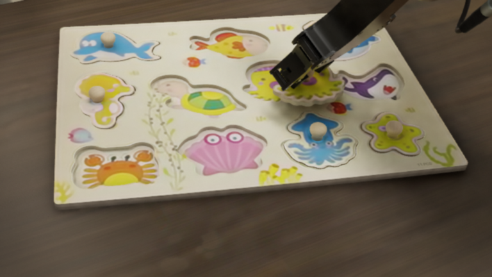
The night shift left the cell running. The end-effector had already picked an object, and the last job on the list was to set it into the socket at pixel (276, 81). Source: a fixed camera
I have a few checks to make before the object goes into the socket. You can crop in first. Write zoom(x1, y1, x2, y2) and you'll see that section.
zoom(180, 0, 410, 230)
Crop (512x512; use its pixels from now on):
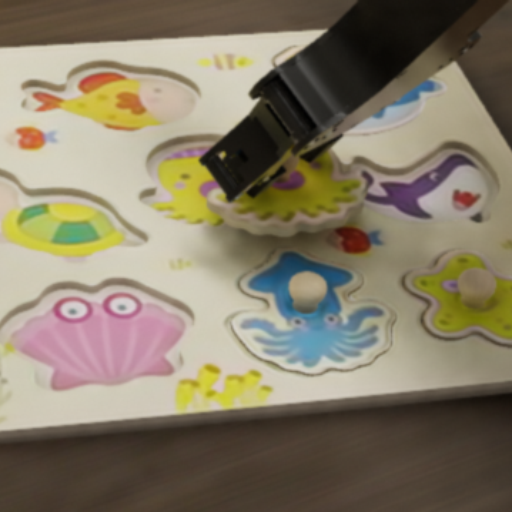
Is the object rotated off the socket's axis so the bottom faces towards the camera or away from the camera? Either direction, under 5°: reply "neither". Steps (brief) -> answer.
If it were straight, the object would be seen about 54° from end-on
It's seen about 51° from end-on
Its upper end leans 54 - 51 = 3° towards the camera, so its bottom points away from the camera
Answer: neither
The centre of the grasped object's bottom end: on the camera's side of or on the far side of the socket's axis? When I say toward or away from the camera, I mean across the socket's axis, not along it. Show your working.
Bottom at [282, 187], socket at [215, 181]
Gap along the axis ≈ 12.6 mm
Pushed straight in, it lands at [278, 215]
Its miss has a component of 26.7 px towards the camera
Scale that way ≈ 1.6 px/mm
Offset = 26.7 / 1.6 = 16.7 mm
Answer: camera's side
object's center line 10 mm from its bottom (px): [286, 165]
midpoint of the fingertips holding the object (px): [272, 157]
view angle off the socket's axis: 54°
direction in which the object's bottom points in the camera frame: [-0.07, 0.71, 0.70]
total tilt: 4°
